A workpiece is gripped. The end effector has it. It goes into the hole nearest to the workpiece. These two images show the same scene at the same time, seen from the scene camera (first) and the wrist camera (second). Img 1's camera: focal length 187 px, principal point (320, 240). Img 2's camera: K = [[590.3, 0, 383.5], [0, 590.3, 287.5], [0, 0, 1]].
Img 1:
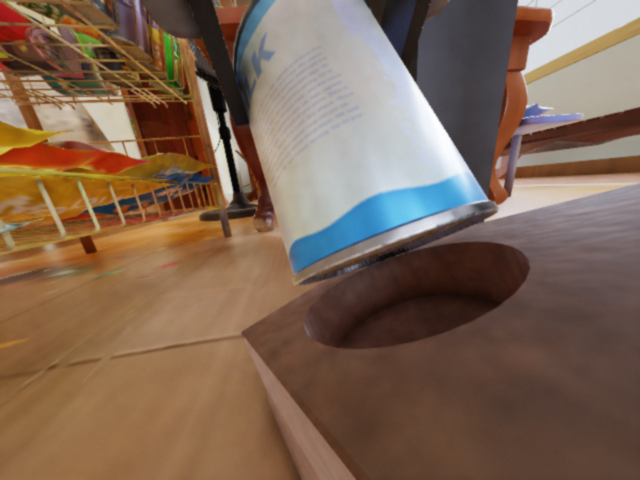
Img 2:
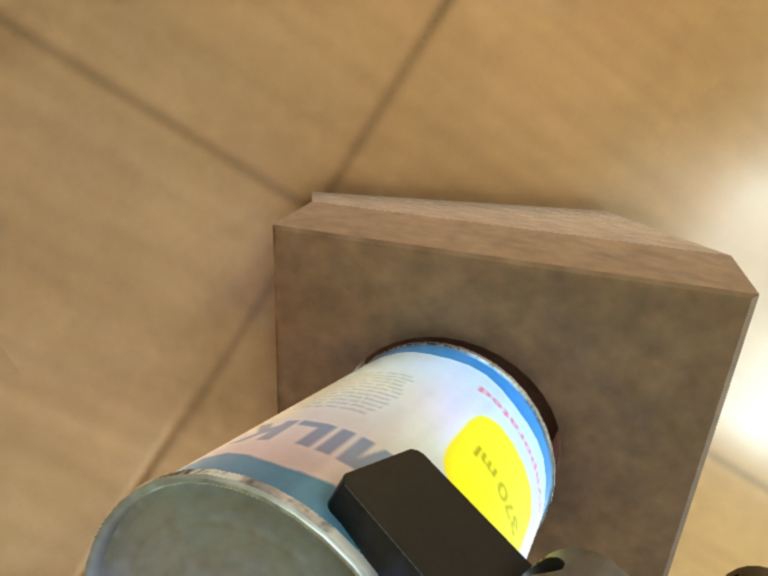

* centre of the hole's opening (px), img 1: (391, 281)
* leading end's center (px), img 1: (383, 256)
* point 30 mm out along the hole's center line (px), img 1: (360, 212)
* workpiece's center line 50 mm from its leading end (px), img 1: (340, 156)
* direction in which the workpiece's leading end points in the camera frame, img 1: [0.32, 0.92, -0.25]
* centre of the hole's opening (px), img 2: (443, 438)
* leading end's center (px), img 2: (437, 453)
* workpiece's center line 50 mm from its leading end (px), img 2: (368, 532)
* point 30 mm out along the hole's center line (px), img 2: (422, 499)
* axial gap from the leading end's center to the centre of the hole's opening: 10.1 mm
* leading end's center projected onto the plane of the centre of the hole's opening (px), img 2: (443, 435)
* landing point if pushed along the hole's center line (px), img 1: (393, 279)

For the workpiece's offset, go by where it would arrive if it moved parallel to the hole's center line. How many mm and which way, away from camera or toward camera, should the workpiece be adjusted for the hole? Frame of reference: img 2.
1.3 mm away from the camera.

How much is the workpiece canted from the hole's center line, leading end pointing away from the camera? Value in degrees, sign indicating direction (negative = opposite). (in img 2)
+10

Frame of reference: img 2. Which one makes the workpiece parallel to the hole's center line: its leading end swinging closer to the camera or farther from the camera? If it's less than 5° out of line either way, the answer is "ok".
closer

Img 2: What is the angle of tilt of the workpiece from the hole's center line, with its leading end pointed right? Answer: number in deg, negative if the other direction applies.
+11

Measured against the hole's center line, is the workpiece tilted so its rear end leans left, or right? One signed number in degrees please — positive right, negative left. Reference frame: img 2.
-11
